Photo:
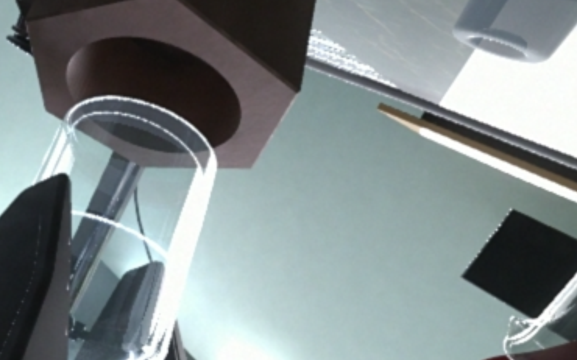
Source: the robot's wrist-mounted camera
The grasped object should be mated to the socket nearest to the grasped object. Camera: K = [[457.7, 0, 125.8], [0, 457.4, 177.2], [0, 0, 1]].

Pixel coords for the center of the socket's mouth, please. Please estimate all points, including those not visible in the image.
(150, 103)
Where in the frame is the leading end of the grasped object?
(140, 143)
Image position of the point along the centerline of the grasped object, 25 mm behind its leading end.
(111, 223)
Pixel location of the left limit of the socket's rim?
(66, 74)
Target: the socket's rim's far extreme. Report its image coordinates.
(136, 145)
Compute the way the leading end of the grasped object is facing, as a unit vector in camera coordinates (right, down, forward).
[0.31, -0.85, 0.42]
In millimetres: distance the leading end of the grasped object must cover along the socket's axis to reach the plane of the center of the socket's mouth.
3 mm
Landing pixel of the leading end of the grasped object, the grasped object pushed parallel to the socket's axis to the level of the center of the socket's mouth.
(143, 133)
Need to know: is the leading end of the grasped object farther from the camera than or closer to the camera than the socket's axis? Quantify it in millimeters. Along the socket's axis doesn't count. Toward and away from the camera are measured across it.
15 mm farther
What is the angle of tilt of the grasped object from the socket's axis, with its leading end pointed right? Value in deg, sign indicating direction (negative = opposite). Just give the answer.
+1
